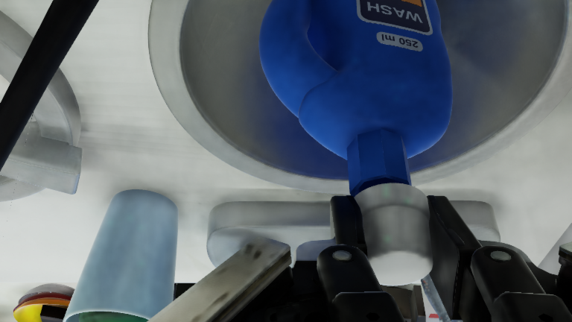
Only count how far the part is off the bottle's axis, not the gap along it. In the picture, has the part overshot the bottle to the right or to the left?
It has overshot to the right.

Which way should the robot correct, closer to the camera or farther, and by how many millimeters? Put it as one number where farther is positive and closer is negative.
-3.9 mm

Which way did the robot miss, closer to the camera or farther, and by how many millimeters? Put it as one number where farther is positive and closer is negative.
+3.9 mm

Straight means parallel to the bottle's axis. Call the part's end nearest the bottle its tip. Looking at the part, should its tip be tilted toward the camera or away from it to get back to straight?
toward
